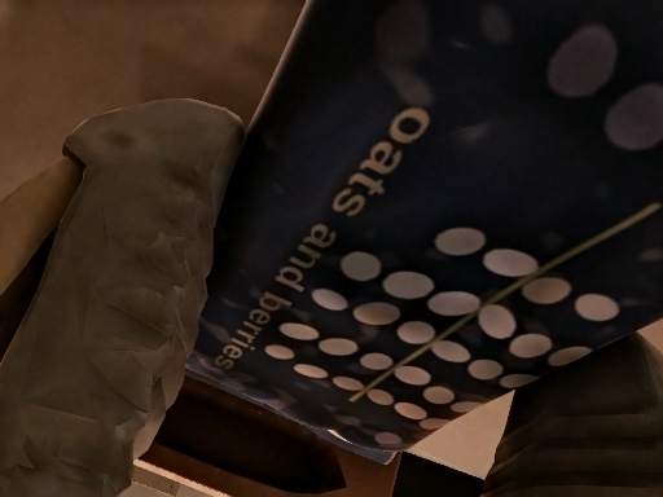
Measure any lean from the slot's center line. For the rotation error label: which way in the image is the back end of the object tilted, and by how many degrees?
Right, 9°

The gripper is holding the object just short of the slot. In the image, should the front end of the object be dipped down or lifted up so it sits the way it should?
up

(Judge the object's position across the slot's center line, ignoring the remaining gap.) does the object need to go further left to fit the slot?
yes

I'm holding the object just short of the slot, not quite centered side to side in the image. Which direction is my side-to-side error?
Rightward.

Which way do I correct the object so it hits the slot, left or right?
left

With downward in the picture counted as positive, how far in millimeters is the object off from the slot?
-4 mm

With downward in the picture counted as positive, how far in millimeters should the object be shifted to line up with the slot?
+4 mm
